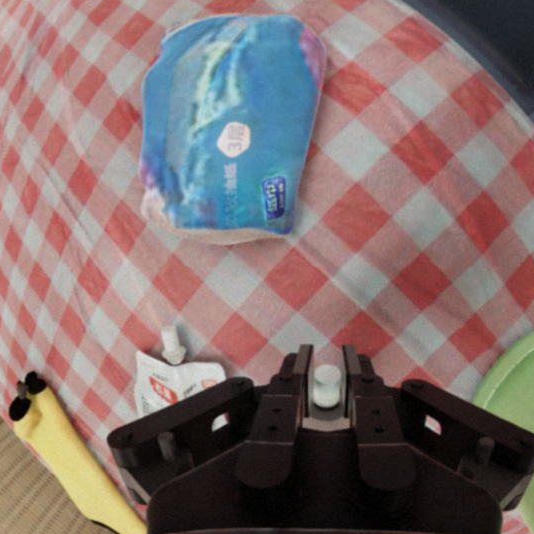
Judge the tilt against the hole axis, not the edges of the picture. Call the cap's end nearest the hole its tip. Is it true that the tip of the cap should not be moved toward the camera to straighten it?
Yes
